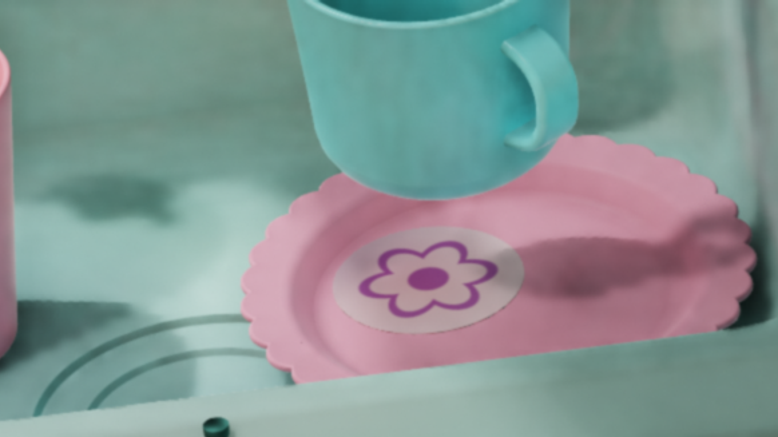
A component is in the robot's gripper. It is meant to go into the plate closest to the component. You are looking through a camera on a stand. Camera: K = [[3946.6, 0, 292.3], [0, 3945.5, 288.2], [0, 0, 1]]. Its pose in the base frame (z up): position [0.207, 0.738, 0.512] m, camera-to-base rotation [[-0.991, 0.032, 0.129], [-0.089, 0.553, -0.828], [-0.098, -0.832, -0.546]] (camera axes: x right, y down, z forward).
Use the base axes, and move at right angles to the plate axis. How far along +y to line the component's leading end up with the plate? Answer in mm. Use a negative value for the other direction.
3.5
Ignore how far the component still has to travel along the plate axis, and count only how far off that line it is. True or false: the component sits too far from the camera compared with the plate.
True
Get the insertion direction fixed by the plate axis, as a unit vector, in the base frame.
[0.00, 0.00, -1.00]
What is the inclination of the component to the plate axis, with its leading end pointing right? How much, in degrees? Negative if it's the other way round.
1
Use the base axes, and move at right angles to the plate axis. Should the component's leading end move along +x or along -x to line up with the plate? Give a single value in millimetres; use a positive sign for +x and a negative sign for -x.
-5.5
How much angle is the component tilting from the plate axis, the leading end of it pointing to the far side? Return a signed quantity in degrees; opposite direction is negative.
6
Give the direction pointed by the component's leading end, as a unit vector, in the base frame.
[0.00, -0.11, -0.99]
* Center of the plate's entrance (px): (485, 271)
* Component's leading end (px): (444, 136)
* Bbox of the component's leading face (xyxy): [332, 68, 555, 207]
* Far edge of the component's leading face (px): (438, 69)
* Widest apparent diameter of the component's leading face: 225 px
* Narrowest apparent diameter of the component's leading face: 136 px
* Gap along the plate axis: 26.0 mm
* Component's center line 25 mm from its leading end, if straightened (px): (432, 10)
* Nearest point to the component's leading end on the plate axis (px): (475, 145)
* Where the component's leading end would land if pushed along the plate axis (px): (455, 262)
